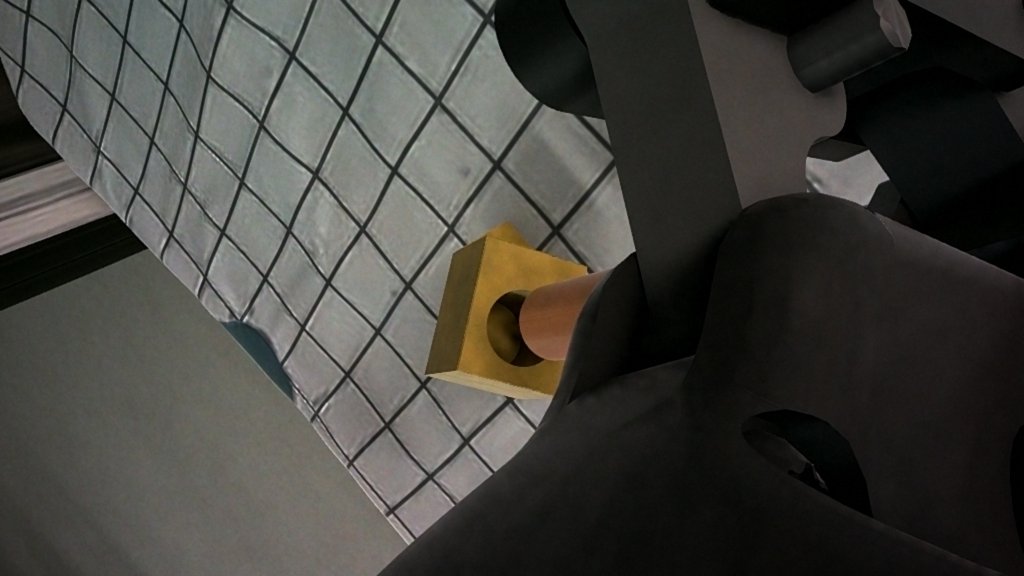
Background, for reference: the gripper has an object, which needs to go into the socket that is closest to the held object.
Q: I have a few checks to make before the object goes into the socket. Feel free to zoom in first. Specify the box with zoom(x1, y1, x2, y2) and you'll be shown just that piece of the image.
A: zoom(440, 240, 630, 430)
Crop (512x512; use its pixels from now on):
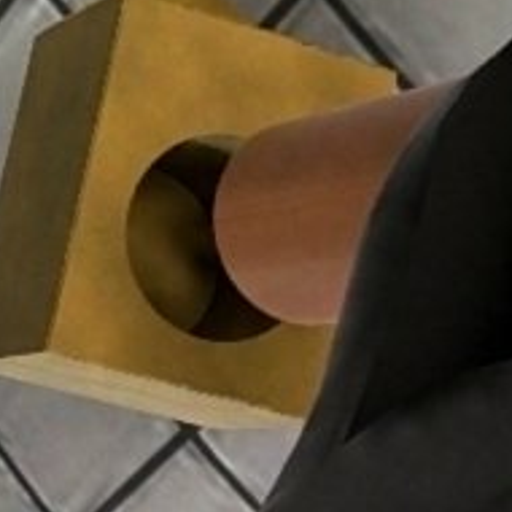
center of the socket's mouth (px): (223, 237)
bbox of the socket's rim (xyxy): [125, 133, 318, 342]
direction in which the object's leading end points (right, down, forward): [-0.41, 0.11, 0.90]
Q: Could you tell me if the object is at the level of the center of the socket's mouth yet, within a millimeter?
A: no
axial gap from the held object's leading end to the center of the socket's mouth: 23.1 mm
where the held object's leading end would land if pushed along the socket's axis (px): (234, 238)
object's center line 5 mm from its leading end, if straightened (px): (321, 218)
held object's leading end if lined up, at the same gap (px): (293, 221)
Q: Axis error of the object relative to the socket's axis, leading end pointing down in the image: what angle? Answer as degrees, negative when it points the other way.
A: -2
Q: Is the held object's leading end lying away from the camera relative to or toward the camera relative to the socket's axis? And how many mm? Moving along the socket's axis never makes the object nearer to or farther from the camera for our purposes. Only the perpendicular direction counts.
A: 1.5 mm away
